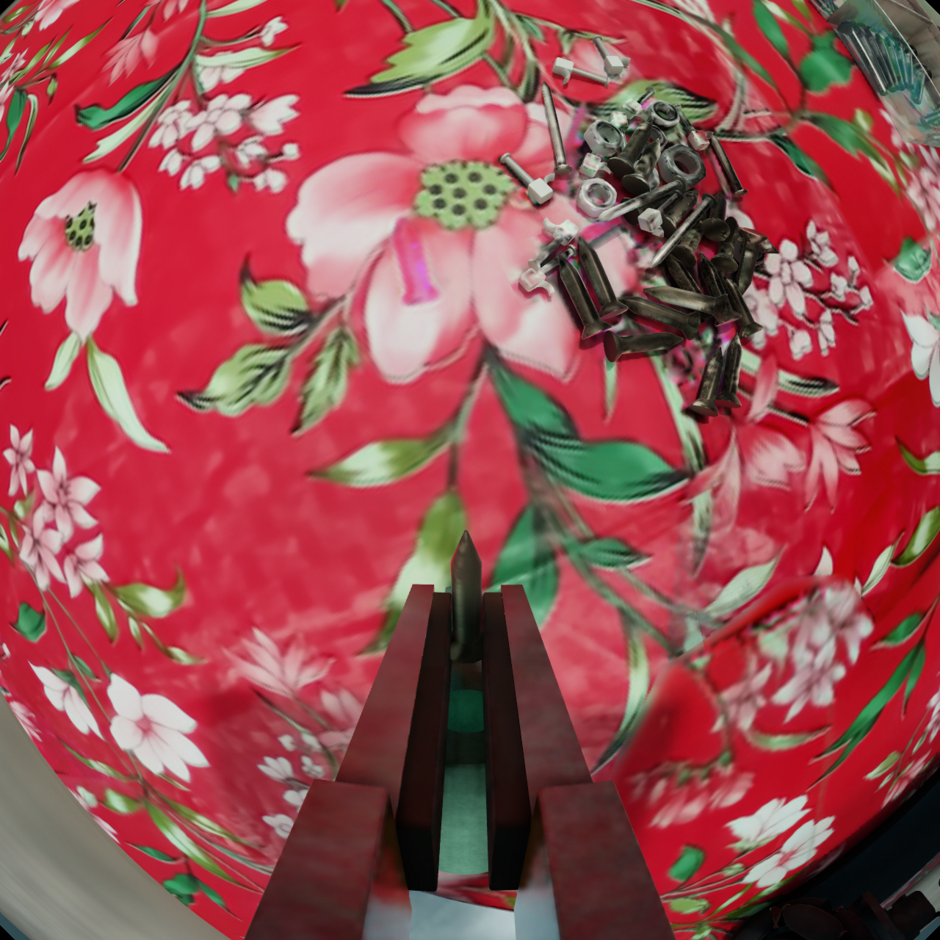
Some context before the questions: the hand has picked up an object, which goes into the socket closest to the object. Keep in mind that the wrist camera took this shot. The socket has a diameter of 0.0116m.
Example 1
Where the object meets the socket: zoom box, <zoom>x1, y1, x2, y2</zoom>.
<zoom>270, 410, 670, 810</zoom>
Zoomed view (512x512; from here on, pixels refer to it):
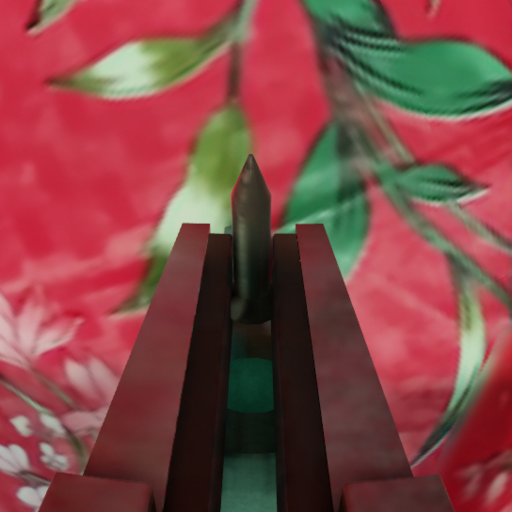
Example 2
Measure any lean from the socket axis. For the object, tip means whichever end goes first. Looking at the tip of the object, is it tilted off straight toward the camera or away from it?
Away
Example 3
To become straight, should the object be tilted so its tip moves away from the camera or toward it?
It should be tilted so its tip moves toward the camera.
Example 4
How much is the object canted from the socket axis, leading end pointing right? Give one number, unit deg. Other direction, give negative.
1
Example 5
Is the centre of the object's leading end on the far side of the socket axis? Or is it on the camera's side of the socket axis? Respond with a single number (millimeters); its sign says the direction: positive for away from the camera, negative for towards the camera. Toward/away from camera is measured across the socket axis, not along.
9.3
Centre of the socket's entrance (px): (252, 383)
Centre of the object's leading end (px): (252, 301)
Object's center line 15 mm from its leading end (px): (251, 218)
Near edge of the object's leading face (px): (251, 325)
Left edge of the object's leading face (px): (221, 300)
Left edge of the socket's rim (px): (205, 382)
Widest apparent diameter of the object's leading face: 61 px
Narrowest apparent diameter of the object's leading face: 45 px
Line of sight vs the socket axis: 52 deg
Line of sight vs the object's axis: 40 deg
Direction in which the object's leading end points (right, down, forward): [0.00, 0.89, 0.46]
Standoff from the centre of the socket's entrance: 6.9 mm
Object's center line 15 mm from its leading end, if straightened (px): (253, 197)
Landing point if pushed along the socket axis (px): (251, 343)
